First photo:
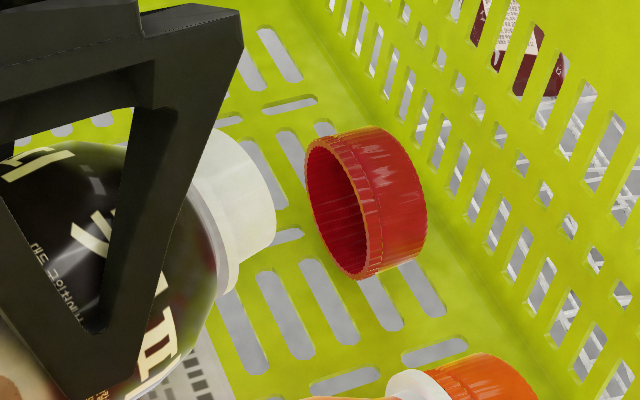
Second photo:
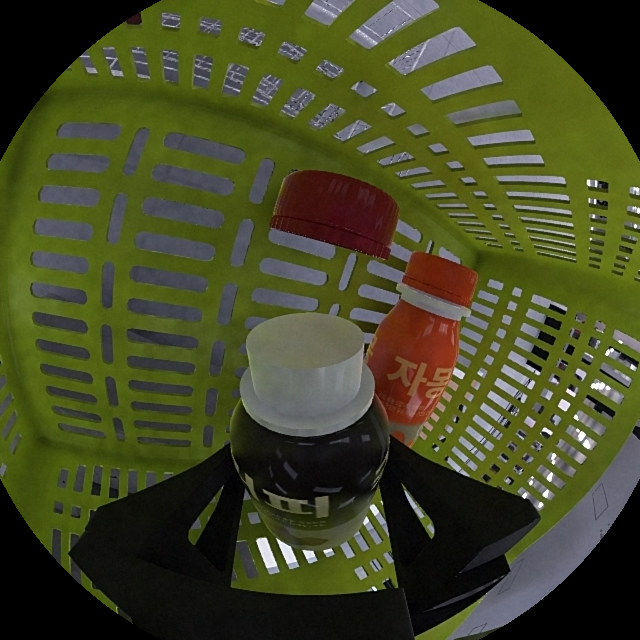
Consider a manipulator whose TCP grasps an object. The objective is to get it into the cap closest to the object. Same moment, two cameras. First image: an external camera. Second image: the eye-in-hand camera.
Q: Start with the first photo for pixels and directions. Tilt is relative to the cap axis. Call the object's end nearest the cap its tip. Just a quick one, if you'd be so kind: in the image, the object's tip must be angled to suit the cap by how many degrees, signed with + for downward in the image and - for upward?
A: +12°
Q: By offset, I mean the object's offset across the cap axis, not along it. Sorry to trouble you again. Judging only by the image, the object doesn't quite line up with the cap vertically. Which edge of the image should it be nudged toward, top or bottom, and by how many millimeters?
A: Bottom, 13.2 mm
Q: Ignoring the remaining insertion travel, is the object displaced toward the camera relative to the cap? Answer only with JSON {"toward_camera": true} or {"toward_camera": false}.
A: {"toward_camera": true}
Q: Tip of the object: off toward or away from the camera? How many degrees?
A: Away, 12°
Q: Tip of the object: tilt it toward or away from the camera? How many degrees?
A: Toward, 12°
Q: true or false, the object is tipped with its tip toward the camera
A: false
